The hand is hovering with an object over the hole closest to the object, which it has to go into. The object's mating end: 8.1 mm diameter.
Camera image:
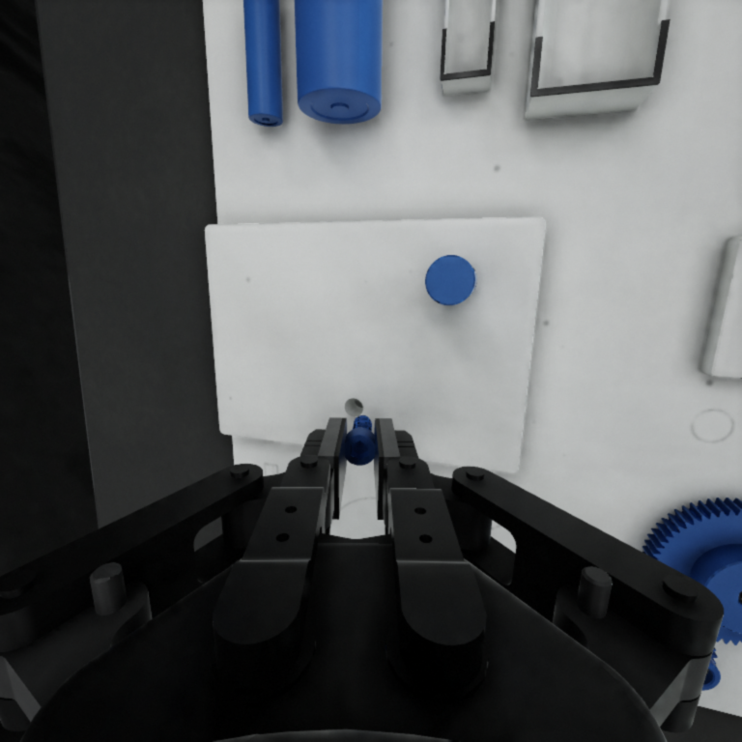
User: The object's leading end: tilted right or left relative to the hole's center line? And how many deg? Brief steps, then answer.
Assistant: Leading end at (362, 423)
20 mm back along its center line: (360, 441)
If it were straight, that would be at (348, 440)
The difference has a component of 11.8 px right
At about 2.4 px/mm, that's 11.8 / 2.4 = 4.9 mm
Its rear end leans asin(4.9 / 20) = 14° that way, so its leading end points left
=> 14° left

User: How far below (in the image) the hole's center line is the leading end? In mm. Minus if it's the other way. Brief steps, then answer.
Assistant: Leading end at (362, 423), hole at (353, 407)
Gap along the axis ≈ 8.9 mm
Pushed straight in, it lands at (368, 417)
Its miss has a component of 8.1 px toward the bottom of the picture
Scale that way ≈ 2.02 px/mm
Offset = 8.1 / 2.02 = 4.0 mm
=> 4.0

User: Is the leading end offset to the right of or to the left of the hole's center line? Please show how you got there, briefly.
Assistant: Leading end at (362, 423), hole at (353, 407)
Gap along the axis ≈ 8.9 mm
Pushed straight in, it lands at (368, 417)
Its miss has a component of 14.7 px right
Scale that way ≈ 2.04 px/mm
Offset = 14.7 / 2.04 = 7.2 mm
=> right

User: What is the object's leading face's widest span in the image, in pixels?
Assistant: 18

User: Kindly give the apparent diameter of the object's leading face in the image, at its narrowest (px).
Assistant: 17

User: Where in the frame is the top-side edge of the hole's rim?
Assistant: (353, 398)

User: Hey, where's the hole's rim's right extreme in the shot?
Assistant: (362, 408)

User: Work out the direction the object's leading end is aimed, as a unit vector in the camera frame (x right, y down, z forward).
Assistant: [0.02, -0.23, 0.97]
